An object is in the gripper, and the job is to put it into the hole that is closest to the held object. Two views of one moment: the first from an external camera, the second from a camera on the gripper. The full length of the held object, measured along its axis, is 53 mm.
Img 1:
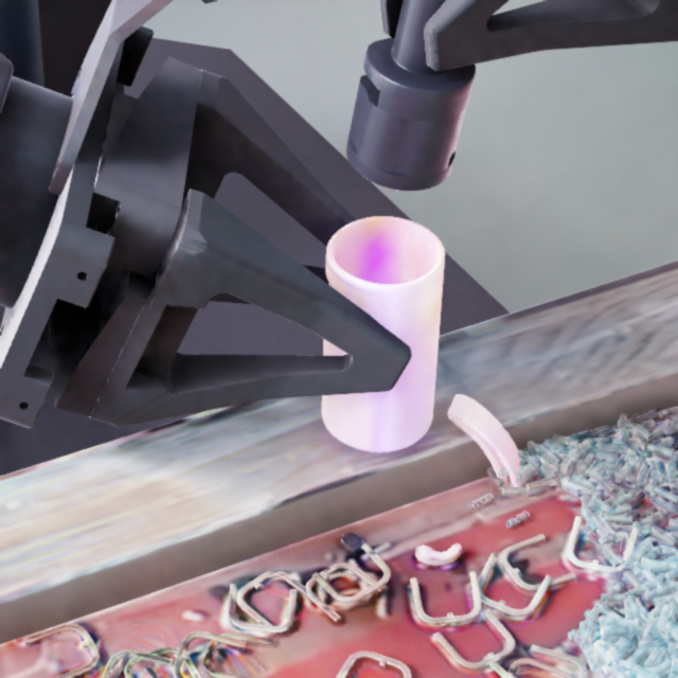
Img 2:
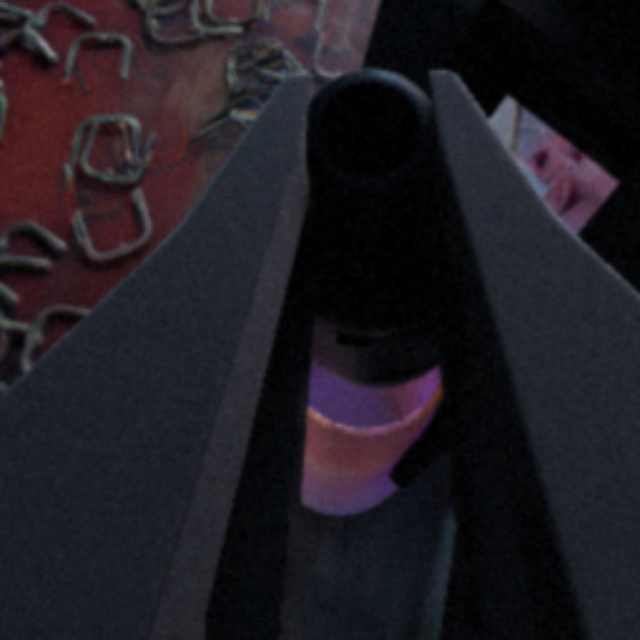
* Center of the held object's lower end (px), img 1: [398, 159]
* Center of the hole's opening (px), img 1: [385, 250]
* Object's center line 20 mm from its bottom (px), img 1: [412, 95]
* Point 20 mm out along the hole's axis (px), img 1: [389, 188]
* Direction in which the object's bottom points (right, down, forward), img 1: [-0.16, 0.73, 0.66]
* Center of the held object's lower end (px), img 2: [377, 287]
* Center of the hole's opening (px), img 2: [364, 337]
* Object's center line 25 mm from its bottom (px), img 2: [374, 225]
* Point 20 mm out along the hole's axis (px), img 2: [376, 292]
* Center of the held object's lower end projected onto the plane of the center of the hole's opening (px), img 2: [361, 352]
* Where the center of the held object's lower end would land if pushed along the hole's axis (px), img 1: [393, 248]

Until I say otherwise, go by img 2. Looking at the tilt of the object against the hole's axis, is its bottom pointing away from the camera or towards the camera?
Away

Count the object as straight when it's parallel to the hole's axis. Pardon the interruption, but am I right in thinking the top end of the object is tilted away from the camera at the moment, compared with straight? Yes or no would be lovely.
No

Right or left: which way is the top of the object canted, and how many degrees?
Left, 5.2 degrees

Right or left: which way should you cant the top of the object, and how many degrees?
Right, 5.2 degrees

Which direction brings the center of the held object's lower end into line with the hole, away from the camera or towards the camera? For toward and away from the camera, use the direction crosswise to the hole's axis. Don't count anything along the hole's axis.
Away

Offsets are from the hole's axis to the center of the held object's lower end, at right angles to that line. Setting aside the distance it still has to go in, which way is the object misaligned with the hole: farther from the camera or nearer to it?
Nearer

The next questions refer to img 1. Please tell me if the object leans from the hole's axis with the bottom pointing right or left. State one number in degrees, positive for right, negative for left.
-7.7
